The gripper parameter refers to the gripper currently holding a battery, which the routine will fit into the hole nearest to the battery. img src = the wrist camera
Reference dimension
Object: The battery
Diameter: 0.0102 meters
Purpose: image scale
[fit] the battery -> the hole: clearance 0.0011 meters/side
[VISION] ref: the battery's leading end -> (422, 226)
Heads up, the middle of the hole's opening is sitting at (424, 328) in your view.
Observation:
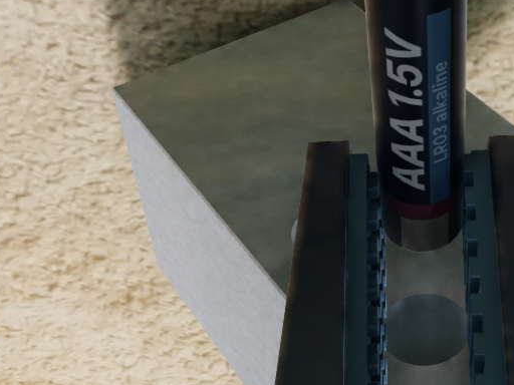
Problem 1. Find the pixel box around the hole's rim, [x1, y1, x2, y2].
[379, 293, 470, 365]

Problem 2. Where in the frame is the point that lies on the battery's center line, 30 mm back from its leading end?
(417, 48)

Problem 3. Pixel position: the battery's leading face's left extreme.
(382, 228)

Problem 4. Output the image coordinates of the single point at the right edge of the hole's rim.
(470, 326)

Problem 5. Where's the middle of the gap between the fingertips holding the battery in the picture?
(422, 213)

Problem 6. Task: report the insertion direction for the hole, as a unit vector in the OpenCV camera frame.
[0.01, 0.81, 0.59]

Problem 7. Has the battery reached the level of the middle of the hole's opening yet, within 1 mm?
no

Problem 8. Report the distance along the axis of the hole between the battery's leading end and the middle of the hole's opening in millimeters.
19.3 mm

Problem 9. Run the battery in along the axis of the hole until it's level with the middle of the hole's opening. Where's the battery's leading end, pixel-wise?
(426, 328)

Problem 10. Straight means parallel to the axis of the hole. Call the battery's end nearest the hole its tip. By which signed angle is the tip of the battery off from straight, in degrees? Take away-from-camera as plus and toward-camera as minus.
+7°

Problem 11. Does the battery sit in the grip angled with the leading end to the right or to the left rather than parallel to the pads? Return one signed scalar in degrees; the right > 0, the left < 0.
-1
